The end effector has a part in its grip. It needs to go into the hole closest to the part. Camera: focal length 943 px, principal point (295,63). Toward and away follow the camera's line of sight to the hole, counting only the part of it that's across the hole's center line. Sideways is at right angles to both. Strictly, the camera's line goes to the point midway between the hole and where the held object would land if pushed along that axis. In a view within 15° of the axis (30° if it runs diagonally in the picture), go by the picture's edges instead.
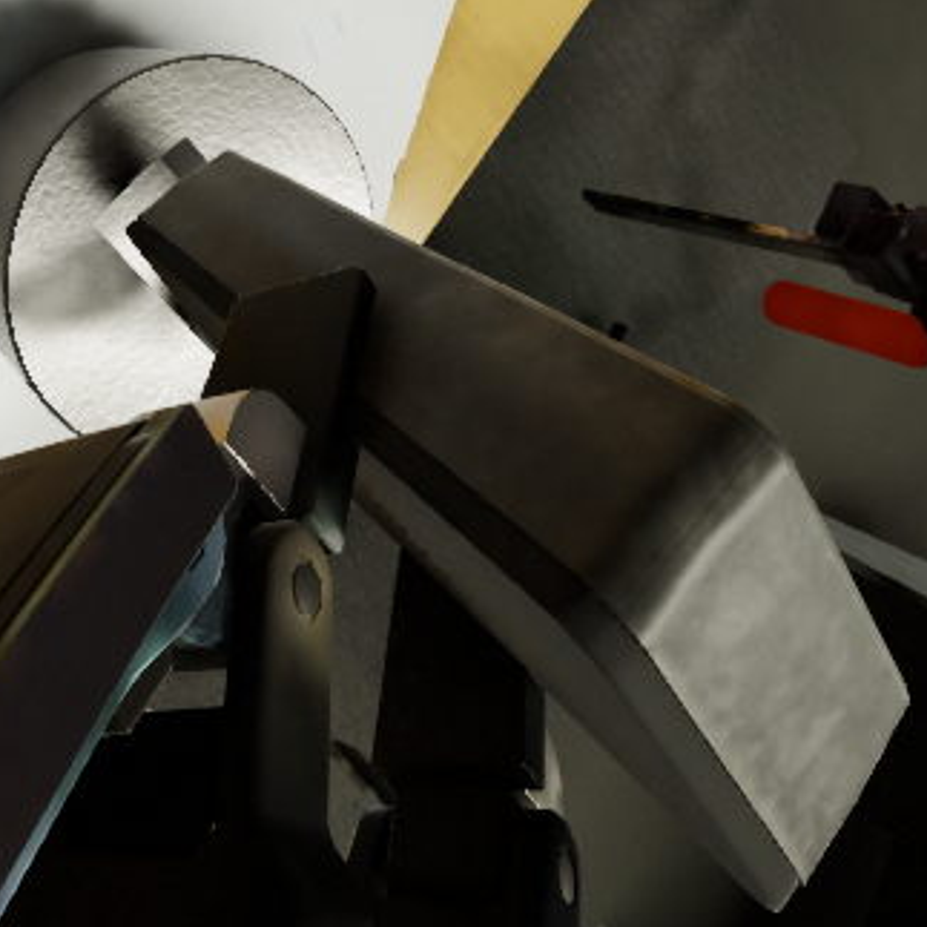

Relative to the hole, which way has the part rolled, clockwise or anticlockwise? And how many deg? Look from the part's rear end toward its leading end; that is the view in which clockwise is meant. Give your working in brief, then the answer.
Across its leading end, its midline runs from (184,311) to (276,228)
Matched to the hole, that would run from (187,313) to (274,225)
So it's rolled about 4° clockwise
Answer: 4° clockwise
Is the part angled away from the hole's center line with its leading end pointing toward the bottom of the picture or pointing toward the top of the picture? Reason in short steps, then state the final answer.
Leading end at (231,269)
50 mm back along its center line: (351,361)
If it were straight, that would be at (368,337)
The difference has a component of 28.5 px toward the bottom of the picture
At about 6.13 px/mm, that's 28.5 / 6.13 = 4.6 mm
Its rear end leans asin(4.6 / 50) = 5° that way, so its leading end points toward the top of the picture
Answer: Up
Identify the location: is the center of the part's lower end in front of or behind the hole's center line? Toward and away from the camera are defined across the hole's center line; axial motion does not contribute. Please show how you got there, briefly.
Leading end at (231,269), hole at (210,257)
Gap along the axis ≈ 18.9 mm
Pushed straight in, it lands at (193,250)
Its miss has a component of 18.1 px toward the viewer
Scale that way ≈ 3.77 px/mm
Offset = 18.1 / 3.77 = 4.8 mm
Answer: In front
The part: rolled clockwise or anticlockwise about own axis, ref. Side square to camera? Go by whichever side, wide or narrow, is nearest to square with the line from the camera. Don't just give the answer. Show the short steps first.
Across its leading end, its midline runs from (184,311) to (276,228)
Square to the camera, that would run from (194,320) to (268,219)
So it's rolled about 14° clockwise
Answer: Clockwise
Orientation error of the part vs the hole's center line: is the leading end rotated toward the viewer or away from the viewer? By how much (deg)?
1° away
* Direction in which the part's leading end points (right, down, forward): [-0.46, -0.12, 0.88]
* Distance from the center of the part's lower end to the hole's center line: 4.8 mm
